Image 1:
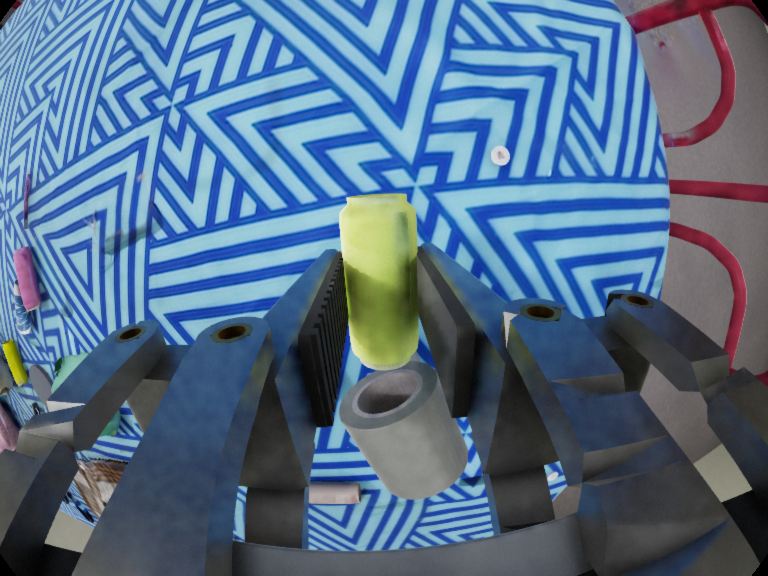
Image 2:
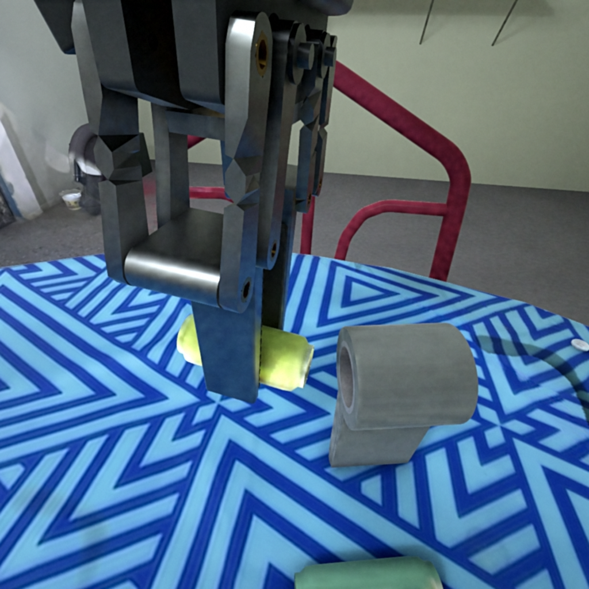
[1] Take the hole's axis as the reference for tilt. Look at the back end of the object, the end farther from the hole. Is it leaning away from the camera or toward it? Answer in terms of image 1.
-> Toward it
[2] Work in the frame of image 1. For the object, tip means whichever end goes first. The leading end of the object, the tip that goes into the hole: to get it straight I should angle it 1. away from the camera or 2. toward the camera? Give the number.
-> 2
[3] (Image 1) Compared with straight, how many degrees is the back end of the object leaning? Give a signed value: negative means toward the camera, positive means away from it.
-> -8.5°
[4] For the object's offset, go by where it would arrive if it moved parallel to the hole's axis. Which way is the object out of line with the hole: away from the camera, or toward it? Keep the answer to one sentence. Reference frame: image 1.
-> It is out of line toward the camera.
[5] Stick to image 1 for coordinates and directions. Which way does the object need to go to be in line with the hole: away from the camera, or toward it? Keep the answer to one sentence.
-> It needs to go away from the camera.
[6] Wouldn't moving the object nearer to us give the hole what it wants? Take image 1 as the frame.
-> No
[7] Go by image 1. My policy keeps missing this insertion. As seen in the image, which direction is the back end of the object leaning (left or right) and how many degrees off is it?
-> Right, 18.4 degrees
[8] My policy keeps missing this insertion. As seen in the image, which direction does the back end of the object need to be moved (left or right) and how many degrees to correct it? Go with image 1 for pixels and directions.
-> Left, 18.4 degrees
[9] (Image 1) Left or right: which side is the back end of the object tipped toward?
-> Right
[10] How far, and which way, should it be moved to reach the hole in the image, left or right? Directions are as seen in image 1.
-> 5.5 mm left
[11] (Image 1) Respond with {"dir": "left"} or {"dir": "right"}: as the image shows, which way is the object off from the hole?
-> {"dir": "right"}
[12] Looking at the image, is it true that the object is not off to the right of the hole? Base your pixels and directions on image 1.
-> No
